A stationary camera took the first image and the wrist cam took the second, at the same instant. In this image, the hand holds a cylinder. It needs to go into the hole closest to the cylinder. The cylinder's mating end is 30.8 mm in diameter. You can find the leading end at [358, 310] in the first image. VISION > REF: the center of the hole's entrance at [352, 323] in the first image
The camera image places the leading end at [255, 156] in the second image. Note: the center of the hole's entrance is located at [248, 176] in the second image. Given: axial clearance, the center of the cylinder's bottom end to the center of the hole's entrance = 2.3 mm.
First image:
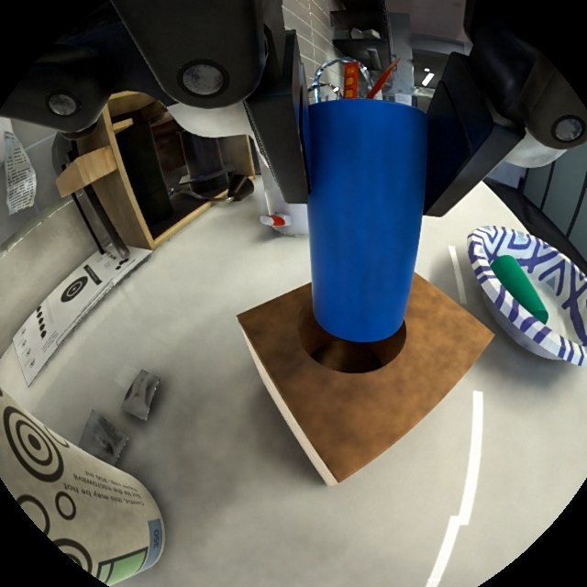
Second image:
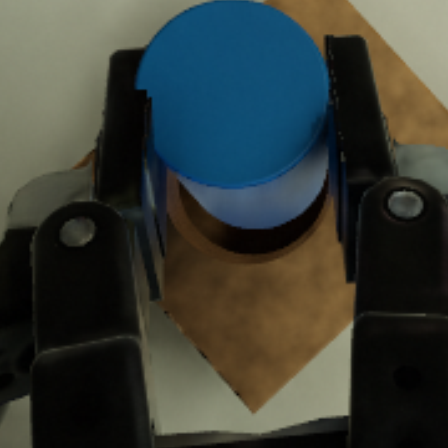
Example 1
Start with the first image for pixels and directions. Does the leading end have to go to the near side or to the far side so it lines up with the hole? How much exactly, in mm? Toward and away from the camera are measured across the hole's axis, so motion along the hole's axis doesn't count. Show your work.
Leading end at [358, 310], hole at [352, 323]
Gap along the axis ≈ 2.3 mm
Pushed straight in, it lands at [357, 315]
Its miss has a component of 9.4 px to the far side
Scale that way ≈ 2.26 px/mm
Offset = 9.4 / 2.26 = 4.2 mm
Final answer: 4.2 mm to the near side
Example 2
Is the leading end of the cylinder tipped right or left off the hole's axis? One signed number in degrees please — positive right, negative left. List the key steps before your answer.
Leading end at [358, 310]
50 mm back along its center line: [367, 147]
If it were straight, that would be at [372, 149]
The difference has a component of 5.5 px left
At about 4.29 px/mm, that's 5.5 / 4.29 = 1.3 mm
Its rear end leans asin(1.3 / 50) = 1° that way, so its leading end points right
Final answer: 1
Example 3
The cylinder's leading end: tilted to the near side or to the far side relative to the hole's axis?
Near side
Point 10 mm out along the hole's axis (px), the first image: [355, 302]
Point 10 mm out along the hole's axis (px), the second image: [246, 175]
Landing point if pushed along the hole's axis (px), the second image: [256, 157]
